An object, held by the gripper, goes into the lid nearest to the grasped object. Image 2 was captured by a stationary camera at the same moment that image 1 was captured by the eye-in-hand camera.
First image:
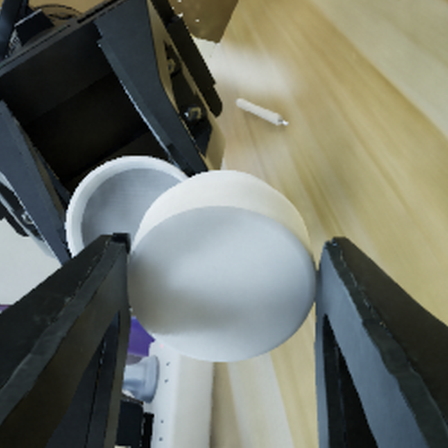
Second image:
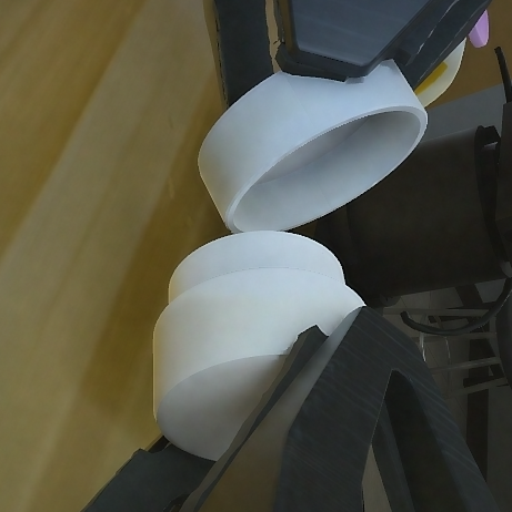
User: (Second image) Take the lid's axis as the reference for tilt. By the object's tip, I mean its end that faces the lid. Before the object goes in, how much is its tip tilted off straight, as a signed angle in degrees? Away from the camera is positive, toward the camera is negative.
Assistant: +26°
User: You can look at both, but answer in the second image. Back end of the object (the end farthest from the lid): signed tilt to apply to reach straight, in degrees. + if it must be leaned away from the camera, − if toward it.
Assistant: 26°
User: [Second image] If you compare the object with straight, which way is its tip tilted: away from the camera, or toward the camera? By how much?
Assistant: Away from the camera, 26 degrees
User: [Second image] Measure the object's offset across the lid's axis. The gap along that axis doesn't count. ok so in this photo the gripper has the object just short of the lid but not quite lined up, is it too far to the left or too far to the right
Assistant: too far to the left
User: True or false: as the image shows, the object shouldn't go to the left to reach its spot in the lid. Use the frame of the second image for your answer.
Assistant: True
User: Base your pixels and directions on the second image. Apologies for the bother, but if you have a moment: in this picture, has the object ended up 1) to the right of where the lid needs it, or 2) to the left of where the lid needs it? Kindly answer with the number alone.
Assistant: 2
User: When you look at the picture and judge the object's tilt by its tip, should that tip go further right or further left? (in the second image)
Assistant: The tip should go further left.
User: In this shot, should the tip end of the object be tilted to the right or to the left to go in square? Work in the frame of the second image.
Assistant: It should be tilted to the left.
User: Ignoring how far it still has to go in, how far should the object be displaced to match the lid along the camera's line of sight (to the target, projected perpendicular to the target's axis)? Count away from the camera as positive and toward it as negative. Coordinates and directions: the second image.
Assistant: -9.5 mm
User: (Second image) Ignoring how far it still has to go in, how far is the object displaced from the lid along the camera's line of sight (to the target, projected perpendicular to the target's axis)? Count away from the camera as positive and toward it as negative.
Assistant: +9.5 mm
